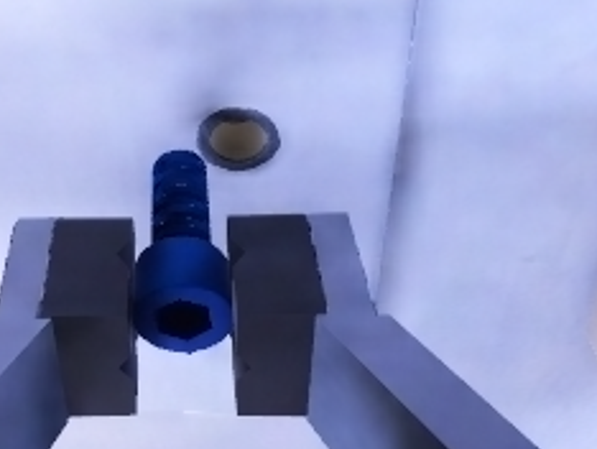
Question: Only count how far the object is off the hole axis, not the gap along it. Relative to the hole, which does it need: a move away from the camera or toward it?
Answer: away
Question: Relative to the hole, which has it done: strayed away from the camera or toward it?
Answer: toward
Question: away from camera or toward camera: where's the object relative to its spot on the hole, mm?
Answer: toward camera, 1.0 mm
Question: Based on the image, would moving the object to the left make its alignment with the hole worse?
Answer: Yes
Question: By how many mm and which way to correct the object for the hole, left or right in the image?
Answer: 9.2 mm right
